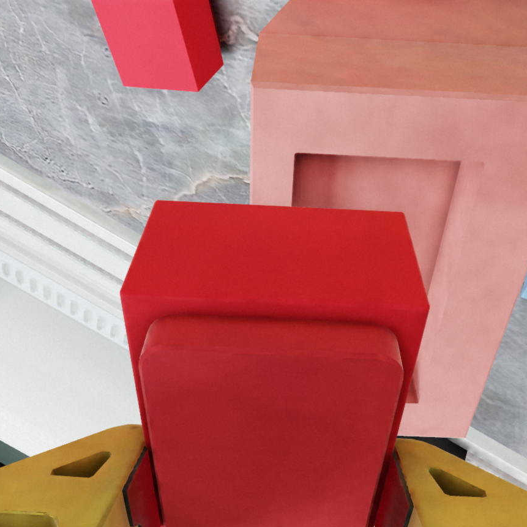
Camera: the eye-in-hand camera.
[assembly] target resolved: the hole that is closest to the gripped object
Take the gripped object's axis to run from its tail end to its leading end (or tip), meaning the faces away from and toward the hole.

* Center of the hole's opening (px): [366, 298]
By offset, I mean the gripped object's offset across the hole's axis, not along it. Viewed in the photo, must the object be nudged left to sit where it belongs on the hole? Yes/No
No
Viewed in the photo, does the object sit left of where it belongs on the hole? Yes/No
Yes
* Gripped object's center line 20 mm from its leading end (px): [267, 491]
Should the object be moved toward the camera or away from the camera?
away from the camera
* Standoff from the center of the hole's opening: 0.042 m
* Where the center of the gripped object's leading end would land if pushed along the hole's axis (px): [278, 242]
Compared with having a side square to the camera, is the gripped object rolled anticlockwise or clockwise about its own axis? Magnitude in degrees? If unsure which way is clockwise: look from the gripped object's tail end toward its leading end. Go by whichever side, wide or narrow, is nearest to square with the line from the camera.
0 degrees
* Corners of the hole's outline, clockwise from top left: [294, 152], [485, 161], [418, 403], [280, 398]
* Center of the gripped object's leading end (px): [272, 382]
